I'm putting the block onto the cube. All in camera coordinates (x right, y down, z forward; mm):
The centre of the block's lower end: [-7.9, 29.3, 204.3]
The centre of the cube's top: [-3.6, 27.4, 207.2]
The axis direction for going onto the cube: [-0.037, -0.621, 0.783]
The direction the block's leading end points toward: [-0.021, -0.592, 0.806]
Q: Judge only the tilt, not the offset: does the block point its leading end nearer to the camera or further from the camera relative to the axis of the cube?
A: further
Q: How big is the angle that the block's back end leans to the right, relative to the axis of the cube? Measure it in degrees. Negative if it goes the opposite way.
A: -1
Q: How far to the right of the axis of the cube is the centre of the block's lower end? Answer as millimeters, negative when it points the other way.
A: -4
